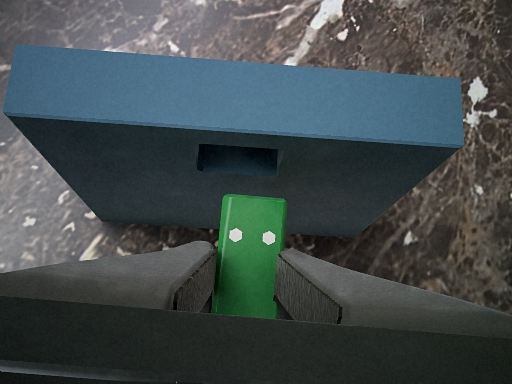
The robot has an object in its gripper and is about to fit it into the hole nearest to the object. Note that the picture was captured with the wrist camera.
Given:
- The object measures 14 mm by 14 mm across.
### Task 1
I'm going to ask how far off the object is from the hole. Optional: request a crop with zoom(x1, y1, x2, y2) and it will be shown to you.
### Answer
zoom(150, 80, 380, 310)
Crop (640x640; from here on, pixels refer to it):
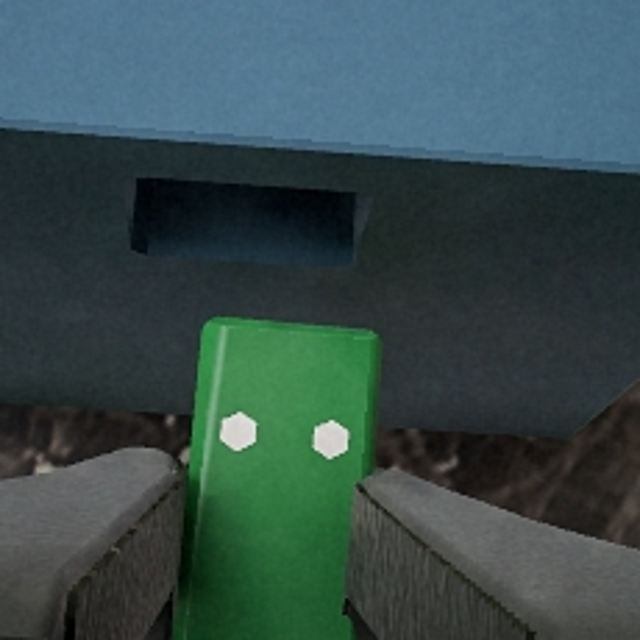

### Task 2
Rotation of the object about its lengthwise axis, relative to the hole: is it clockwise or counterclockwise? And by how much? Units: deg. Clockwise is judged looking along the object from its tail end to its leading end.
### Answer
counterclockwise, 1°

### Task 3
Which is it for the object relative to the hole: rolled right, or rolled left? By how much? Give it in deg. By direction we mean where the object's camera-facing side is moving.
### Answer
left, 1°

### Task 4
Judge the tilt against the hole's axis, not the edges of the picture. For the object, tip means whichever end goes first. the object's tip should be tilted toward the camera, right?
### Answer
no

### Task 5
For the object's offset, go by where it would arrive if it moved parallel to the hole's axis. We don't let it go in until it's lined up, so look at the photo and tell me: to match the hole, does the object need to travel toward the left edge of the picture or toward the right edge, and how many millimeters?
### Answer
Toward the left edge, 4.2 mm

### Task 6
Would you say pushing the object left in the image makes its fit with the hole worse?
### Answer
No

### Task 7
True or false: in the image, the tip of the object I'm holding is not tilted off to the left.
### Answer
True

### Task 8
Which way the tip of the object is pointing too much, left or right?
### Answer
It points too much to the right.
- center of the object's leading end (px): (290, 340)
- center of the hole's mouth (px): (245, 226)
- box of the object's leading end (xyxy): [203, 312, 384, 366]
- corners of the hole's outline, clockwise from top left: (121, 175), (375, 193), (350, 269), (131, 254)
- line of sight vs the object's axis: 77°
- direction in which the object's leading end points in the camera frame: [0.08, -0.97, 0.25]
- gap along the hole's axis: 9.2 mm
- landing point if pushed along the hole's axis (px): (296, 233)
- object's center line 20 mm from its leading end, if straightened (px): (276, 589)
